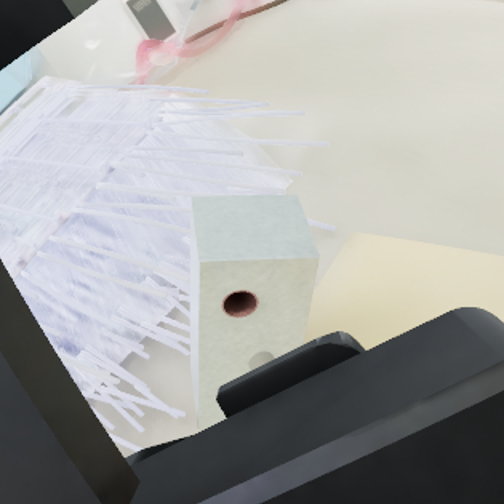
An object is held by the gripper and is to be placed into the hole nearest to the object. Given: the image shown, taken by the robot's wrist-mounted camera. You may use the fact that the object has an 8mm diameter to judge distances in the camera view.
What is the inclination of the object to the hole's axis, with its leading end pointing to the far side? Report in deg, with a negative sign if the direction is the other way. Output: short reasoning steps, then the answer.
Leading end at [260, 360]
10 mm back along its center line: [273, 383]
If it were straight, that would be at [266, 386]
The difference has a component of 0.7 px to the near side
At about 2.26 px/mm, that's 0.7 / 2.26 = 0.3 mm
Its rear end leans asin(0.3 / 10) = 2° that way, so its leading end points to the far side
Answer: +2
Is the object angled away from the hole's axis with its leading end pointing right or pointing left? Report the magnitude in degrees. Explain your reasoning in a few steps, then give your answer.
Leading end at [260, 360]
10 mm back along its center line: [273, 383]
If it were straight, that would be at [266, 386]
The difference has a component of 8.0 px right
At about 3.56 px/mm, that's 8.0 / 3.56 = 2.2 mm
Its rear end leans asin(2.2 / 10) = 13° that way, so its leading end points left
Answer: 13° left
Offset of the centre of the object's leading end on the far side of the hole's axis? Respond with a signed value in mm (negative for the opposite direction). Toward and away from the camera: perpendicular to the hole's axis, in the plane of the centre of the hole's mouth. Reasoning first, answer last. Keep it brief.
Leading end at [260, 360], hole at [240, 304]
Gap along the axis ≈ 29.0 mm
Pushed straight in, it lands at [246, 295]
Its miss has a component of 7.1 px to the near side
Scale that way ≈ 2.27 px/mm
Offset = 7.1 / 2.27 = 3.1 mm
Answer: -3.1
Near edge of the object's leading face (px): [258, 351]
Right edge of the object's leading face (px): [273, 356]
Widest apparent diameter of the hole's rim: 33 px
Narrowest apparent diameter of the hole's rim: 24 px
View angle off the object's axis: 48°
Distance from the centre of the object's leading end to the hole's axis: 4.1 mm
